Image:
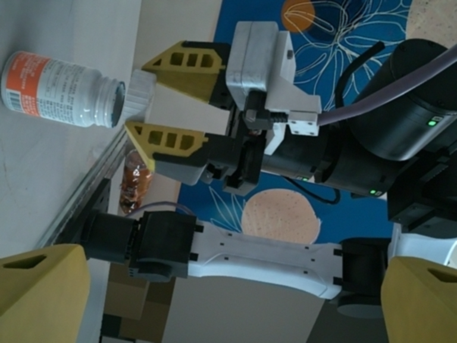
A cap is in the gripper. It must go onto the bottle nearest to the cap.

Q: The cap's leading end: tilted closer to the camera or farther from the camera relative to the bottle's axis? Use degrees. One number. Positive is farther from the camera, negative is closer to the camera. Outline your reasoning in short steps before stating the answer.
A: If it were straight, the cap would be seen about 80° from end-on
It's seen about 82° from end-on
Its rear end leans 82 - 80 = 2° farther from the camera, so its leading end points closer to the camera
So: -2
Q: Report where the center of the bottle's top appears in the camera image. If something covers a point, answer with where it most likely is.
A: (119, 104)
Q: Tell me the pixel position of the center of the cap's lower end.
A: (130, 97)
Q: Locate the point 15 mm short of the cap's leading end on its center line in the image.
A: (150, 102)
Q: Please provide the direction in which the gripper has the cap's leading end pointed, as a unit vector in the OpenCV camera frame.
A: [-0.97, -0.23, -0.13]
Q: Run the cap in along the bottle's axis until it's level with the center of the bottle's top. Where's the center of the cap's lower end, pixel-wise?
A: (121, 94)
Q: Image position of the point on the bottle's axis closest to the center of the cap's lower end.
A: (128, 107)
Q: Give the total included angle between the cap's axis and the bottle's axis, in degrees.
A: 3°
